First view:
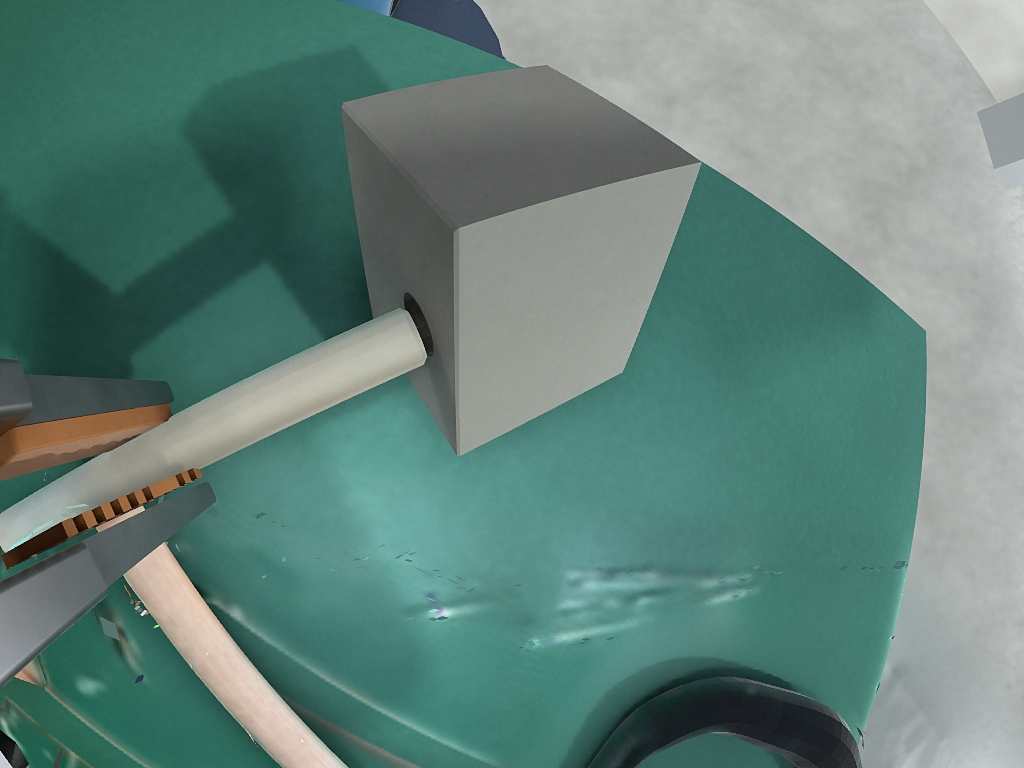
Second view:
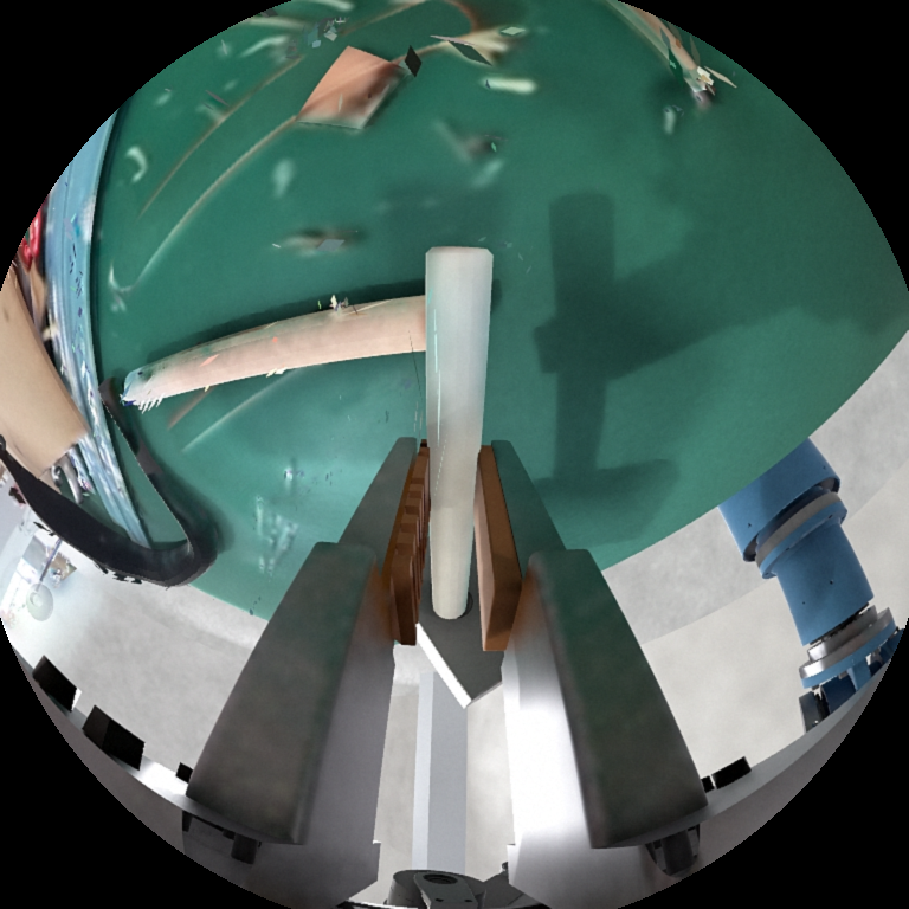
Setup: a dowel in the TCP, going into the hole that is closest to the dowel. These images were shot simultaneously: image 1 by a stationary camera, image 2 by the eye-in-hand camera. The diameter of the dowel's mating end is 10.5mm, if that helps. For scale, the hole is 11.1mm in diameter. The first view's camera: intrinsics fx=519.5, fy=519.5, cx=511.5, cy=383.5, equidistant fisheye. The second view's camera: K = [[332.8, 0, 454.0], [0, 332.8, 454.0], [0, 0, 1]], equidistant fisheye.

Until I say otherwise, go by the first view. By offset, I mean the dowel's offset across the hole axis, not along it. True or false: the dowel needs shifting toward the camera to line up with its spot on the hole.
False
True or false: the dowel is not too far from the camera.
True
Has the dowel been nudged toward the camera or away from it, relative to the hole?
Toward it
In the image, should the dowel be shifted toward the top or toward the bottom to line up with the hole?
Toward the top
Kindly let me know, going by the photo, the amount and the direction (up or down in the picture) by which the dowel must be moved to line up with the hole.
Up, 1.4 mm
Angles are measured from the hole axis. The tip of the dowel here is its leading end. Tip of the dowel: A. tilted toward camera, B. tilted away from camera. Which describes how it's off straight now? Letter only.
A
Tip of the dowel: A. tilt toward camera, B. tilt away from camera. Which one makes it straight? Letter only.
B
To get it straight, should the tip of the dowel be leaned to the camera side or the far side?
Lean it 9° to the far side.
